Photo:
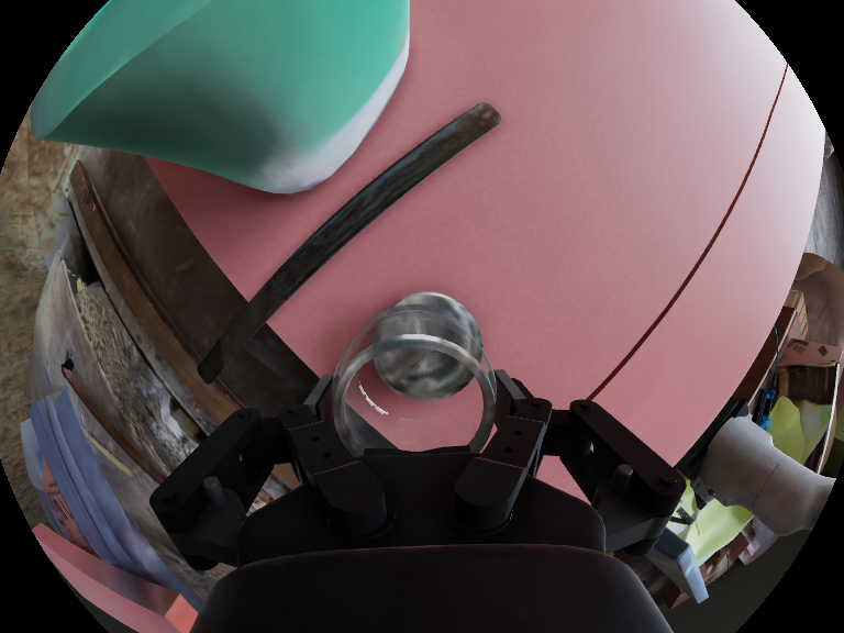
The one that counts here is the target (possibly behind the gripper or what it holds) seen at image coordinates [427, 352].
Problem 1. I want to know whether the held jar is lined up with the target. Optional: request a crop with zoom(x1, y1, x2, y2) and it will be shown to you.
zoom(310, 270, 510, 470)
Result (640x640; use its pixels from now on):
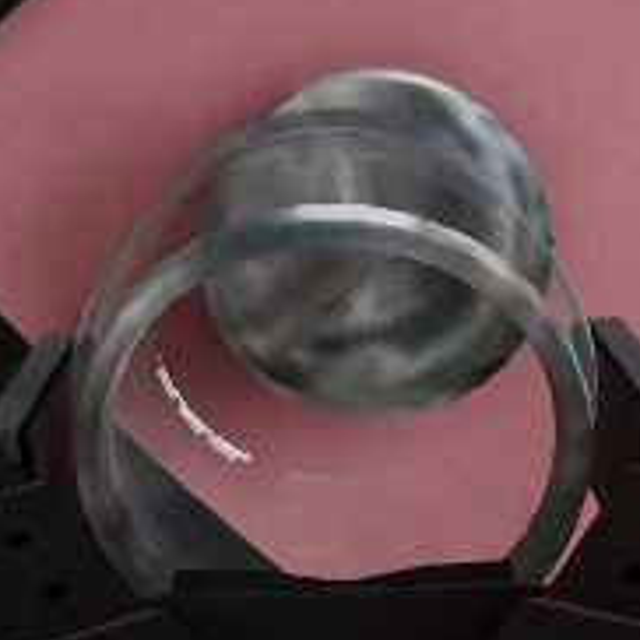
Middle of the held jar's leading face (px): (334, 312)
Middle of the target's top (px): (376, 264)
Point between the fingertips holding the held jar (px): (334, 381)
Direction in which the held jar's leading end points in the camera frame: [-0.02, -0.16, 0.99]
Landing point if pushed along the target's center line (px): (334, 298)
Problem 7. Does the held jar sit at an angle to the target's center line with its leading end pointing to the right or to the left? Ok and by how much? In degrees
1° left
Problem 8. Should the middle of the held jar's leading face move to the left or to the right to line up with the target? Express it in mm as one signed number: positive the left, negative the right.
-8
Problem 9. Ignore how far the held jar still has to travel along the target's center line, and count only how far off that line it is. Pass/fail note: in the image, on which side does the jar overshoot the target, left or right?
Left
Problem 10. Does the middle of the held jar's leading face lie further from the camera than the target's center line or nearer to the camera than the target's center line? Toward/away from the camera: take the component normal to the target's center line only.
Further
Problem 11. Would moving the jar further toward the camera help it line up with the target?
Yes
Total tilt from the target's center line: 1°
